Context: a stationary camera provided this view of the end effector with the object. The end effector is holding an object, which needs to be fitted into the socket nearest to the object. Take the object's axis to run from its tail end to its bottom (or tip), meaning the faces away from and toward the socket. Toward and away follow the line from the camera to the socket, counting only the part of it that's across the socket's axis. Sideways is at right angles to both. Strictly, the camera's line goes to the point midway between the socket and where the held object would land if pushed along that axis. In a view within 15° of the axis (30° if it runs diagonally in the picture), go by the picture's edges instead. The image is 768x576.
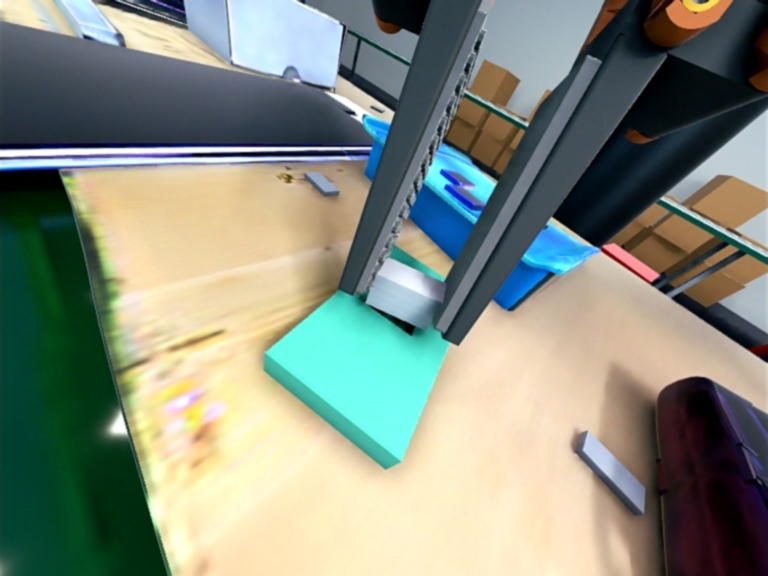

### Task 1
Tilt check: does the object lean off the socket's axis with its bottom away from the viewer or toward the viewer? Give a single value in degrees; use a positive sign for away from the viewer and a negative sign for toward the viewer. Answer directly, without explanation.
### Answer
-2

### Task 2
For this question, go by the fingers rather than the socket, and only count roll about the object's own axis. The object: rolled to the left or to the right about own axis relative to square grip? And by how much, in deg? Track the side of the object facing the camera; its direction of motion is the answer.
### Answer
1° right

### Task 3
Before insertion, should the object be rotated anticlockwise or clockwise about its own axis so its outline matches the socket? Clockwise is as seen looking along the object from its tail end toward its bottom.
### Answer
Clockwise

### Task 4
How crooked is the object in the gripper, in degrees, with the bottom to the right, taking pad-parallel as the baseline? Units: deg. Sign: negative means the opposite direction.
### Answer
0

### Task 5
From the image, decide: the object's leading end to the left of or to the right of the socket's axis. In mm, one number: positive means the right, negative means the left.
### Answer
1.8

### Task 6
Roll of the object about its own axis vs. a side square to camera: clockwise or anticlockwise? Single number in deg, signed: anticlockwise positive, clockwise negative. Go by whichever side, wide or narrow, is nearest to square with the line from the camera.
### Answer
5

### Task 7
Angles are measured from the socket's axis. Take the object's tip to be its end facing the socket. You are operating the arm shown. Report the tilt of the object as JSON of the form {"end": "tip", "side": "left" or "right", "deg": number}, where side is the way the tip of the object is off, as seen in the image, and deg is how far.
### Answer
{"end": "tip", "side": "right", "deg": 3}

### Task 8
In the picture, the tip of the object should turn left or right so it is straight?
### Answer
left

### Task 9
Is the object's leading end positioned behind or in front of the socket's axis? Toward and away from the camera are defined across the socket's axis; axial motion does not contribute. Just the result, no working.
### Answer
In front

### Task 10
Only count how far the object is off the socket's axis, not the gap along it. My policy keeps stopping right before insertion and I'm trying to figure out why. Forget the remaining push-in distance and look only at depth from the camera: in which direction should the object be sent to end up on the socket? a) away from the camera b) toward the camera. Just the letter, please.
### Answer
a
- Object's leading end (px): (399, 306)
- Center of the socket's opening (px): (392, 307)
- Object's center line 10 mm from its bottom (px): (411, 283)
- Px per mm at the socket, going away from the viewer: 2.1
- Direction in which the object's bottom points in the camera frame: [-0.31, 0.71, 0.63]
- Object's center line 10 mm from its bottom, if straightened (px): (412, 285)
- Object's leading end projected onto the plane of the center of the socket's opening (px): (394, 314)
